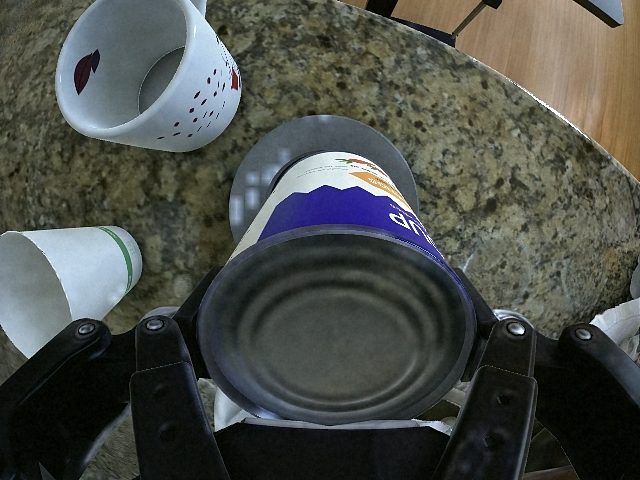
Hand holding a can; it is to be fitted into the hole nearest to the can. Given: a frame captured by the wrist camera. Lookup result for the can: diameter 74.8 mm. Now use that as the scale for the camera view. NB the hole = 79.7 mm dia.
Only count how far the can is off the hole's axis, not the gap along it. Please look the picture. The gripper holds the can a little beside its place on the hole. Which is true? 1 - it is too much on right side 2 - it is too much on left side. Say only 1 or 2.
1

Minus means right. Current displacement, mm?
-5 mm

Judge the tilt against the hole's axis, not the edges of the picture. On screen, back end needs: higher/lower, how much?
Higher, 13°

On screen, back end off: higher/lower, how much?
Lower, 13°

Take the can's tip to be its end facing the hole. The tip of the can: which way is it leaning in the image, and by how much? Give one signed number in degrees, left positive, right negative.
-4°
